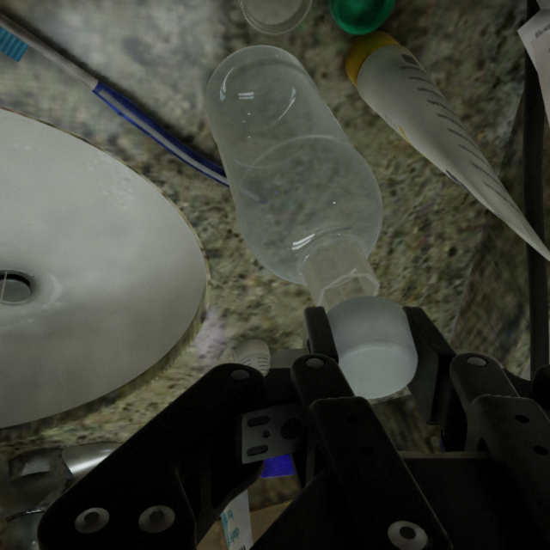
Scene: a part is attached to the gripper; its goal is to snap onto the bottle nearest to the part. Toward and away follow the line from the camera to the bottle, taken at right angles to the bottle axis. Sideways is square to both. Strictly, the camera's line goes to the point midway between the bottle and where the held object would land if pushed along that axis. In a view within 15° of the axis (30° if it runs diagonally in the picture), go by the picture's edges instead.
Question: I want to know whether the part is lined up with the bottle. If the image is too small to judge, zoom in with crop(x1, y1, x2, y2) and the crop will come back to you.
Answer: crop(270, 260, 450, 440)
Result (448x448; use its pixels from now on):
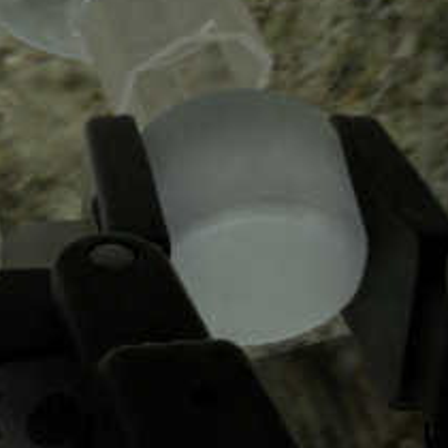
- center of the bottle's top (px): (194, 90)
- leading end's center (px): (231, 167)
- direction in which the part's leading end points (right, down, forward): [-0.02, -0.64, 0.77]
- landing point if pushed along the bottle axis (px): (196, 88)
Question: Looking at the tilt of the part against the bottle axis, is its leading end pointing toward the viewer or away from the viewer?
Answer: away
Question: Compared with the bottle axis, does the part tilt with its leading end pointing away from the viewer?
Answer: yes
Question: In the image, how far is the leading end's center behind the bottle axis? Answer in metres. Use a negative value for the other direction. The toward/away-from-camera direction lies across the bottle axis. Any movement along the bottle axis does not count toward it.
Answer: 0.000
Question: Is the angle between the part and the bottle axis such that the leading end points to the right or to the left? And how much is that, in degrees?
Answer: right, 9°
